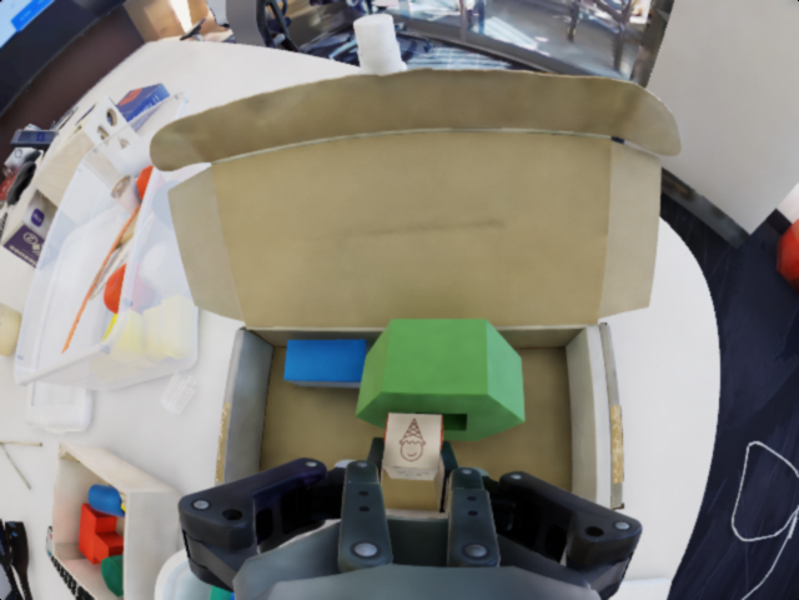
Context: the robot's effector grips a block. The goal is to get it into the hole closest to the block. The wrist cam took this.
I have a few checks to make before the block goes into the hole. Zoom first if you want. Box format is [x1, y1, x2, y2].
[300, 360, 500, 560]
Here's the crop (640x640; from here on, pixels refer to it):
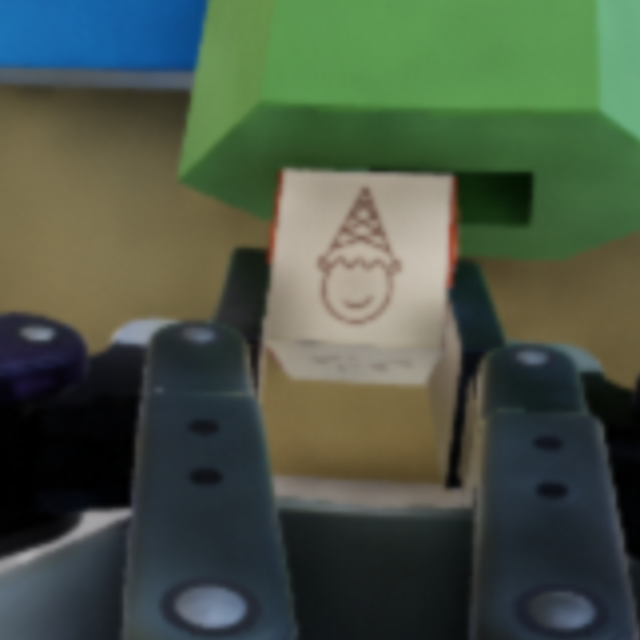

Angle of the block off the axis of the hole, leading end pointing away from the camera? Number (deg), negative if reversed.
4

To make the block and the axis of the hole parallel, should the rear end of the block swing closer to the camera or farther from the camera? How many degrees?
Farther, 4°

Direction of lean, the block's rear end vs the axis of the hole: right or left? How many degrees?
Right, 1°

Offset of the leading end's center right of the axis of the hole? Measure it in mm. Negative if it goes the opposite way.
-11

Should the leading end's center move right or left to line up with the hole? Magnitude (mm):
Right, 11 mm

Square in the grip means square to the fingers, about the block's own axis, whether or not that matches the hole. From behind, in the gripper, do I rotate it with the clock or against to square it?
with

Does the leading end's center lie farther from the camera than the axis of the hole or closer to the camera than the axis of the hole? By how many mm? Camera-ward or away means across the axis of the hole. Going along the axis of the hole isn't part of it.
Unclear from this view: probably between 9 mm closer and 1 mm farther. I'd look again from closer, or from another side.

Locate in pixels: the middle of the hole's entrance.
[442, 199]

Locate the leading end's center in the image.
[374, 204]

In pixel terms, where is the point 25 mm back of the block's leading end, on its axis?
[362, 349]

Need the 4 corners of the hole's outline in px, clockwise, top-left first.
[341, 166], [534, 172], [530, 226], [364, 221]

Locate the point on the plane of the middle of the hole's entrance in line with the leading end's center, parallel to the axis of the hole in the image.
[375, 190]

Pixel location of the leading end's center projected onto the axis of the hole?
[441, 212]
